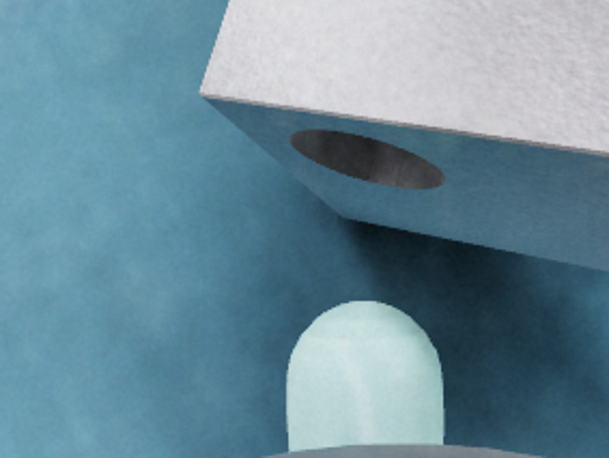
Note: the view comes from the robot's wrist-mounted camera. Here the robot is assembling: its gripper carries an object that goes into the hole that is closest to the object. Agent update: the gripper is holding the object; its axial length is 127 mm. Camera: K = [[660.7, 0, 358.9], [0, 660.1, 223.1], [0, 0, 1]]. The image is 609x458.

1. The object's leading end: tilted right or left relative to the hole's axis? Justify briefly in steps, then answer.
Leading end at [362, 300]
20 mm back along its center line: [364, 398]
If it were straight, that would be at [337, 395]
The difference has a component of 27.5 px right
At about 4.88 px/mm, that's 27.5 / 4.88 = 5.6 mm
Its tail end leans asin(5.6 / 20) = 16° that way, so its leading end points left
Answer: Left
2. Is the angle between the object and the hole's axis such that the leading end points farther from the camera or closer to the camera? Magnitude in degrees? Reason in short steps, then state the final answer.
If it were straight, the object would be seen about 86° from end-on
It's seen about 92° from end-on
Its tail end leans 92 - 86 = 6° farther from the camera, so its leading end points closer to the camera
Answer: 6° closer
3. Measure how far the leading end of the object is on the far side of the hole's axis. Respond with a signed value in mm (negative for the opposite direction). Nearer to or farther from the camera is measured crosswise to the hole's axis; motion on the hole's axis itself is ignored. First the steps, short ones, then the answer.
Leading end at [362, 300], hole at [367, 161]
Gap along the axis ≈ 28.7 mm
Pushed straight in, it lands at [396, 172]
Its miss has a component of 2.7 px farther from the camera
Scale that way ≈ 1.26 px/mm
Offset = 2.7 / 1.26 = 2.1 mm
Answer: 2.1
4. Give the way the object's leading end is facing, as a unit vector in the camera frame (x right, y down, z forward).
[-0.02, -1.00, 0.08]
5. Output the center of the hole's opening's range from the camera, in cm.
14.2 cm
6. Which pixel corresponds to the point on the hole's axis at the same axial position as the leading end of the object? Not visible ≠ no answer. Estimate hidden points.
[331, 291]
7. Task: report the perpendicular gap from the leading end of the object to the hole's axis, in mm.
7.1
